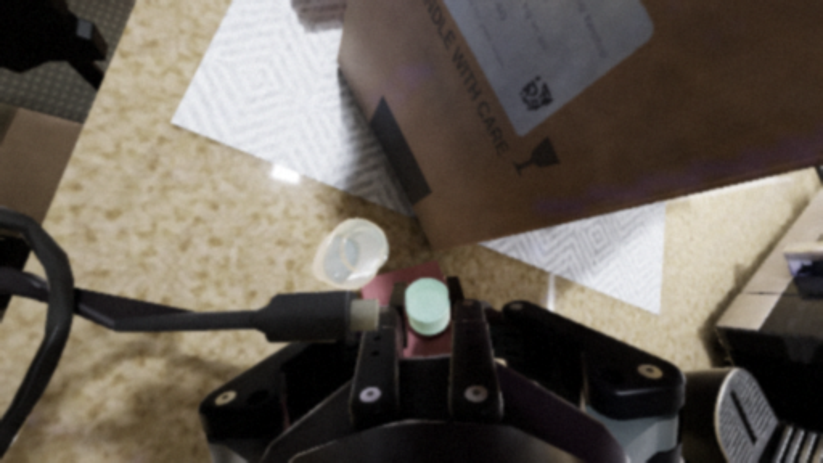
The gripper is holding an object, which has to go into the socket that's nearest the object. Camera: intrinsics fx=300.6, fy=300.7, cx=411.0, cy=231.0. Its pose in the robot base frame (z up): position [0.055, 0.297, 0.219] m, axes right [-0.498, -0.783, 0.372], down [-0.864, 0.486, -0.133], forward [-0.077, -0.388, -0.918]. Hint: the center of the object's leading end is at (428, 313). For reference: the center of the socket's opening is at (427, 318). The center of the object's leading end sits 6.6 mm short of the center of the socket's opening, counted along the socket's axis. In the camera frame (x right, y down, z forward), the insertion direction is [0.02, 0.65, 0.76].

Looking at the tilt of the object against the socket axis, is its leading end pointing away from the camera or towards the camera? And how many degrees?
Away, 3°
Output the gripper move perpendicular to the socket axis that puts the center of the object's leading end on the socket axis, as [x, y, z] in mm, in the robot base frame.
[0.5, 0.3, -0.4]
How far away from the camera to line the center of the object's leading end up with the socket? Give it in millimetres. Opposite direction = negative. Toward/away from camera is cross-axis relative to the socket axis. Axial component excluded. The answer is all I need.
0
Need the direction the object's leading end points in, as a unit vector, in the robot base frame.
[-0.63, -0.10, -0.77]
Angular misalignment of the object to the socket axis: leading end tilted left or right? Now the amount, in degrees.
Right, 4°
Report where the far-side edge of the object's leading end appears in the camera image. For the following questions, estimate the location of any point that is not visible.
(429, 294)
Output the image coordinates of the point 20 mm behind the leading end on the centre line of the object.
(426, 299)
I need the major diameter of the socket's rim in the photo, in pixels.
45 px
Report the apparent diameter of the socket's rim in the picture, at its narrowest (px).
42 px
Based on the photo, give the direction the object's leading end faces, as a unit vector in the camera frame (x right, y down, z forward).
[0.10, 0.60, 0.79]
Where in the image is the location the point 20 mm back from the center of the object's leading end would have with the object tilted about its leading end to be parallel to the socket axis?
(429, 297)
